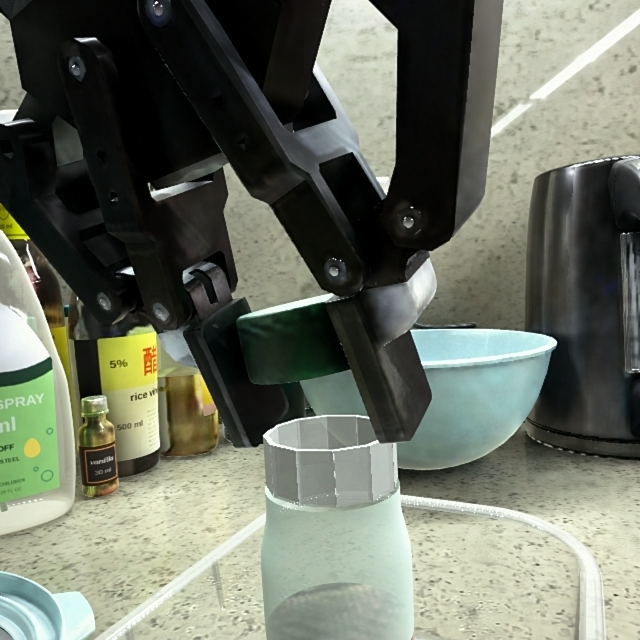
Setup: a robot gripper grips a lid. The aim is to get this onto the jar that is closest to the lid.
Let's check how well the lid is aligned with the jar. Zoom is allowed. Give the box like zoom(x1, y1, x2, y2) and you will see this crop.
zoom(130, 250, 410, 530)
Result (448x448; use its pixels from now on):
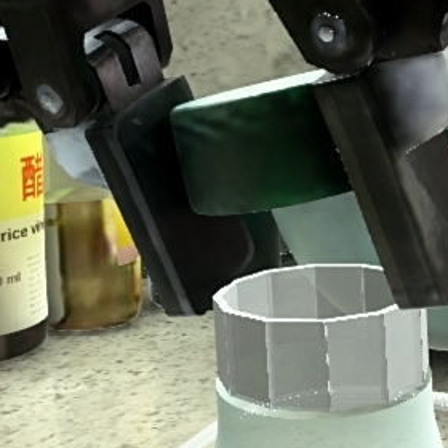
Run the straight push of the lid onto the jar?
No. Tilt the lid's upper end 10° right, pivoting on its leading end. Then guide it straight on.
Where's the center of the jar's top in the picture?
(319, 289)
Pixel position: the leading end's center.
(311, 181)
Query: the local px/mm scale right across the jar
5.8
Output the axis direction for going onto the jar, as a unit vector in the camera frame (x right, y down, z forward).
[0.06, 1.00, 0.07]
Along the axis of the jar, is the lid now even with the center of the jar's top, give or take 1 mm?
no
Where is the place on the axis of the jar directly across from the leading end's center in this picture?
(312, 180)
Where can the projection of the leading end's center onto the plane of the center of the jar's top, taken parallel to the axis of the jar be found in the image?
(317, 290)
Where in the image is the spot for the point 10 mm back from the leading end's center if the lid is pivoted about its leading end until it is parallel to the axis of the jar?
(307, 122)
